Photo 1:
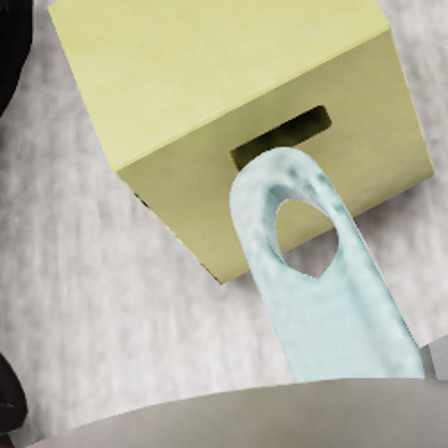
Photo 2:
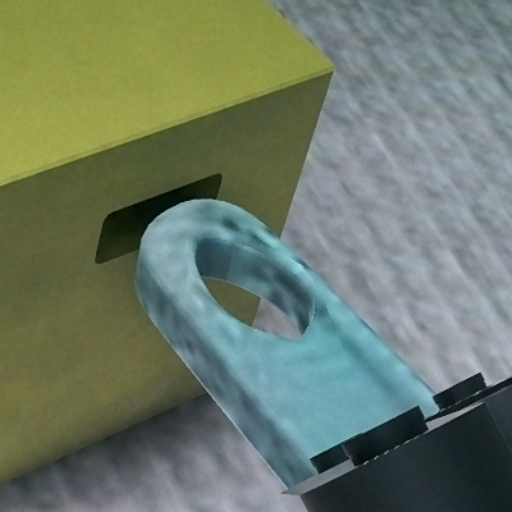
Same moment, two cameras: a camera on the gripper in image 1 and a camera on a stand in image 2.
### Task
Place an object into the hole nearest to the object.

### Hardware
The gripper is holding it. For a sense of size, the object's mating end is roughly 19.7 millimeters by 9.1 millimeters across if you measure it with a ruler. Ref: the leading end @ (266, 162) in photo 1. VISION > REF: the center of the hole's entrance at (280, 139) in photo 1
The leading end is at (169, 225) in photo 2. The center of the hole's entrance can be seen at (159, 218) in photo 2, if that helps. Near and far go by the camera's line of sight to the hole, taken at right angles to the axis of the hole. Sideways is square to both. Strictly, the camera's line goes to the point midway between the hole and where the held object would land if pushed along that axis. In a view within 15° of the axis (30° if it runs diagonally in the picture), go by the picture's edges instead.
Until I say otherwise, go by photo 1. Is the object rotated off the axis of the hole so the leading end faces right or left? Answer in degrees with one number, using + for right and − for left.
1
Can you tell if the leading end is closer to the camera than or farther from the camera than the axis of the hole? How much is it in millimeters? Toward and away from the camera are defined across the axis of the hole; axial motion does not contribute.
5.9 mm closer
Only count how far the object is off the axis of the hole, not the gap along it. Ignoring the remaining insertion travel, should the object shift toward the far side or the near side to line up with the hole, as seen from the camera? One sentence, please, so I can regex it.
It should shift toward the far side.
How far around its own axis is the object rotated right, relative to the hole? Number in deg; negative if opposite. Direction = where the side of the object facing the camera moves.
-3
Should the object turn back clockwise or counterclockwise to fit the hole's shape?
clockwise
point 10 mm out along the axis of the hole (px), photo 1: (301, 180)
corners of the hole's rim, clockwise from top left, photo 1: (225, 153), (323, 102), (333, 125), (240, 174)
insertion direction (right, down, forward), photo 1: [-0.39, -0.81, 0.45]
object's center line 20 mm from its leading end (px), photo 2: (259, 323)
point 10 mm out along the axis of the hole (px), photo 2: (201, 265)
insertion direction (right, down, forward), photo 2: [-0.58, -0.66, 0.47]
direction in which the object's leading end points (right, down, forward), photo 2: [-0.58, -0.66, 0.49]
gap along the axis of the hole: 6.3 mm
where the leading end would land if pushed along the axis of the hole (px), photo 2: (142, 195)
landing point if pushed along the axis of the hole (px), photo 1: (253, 135)
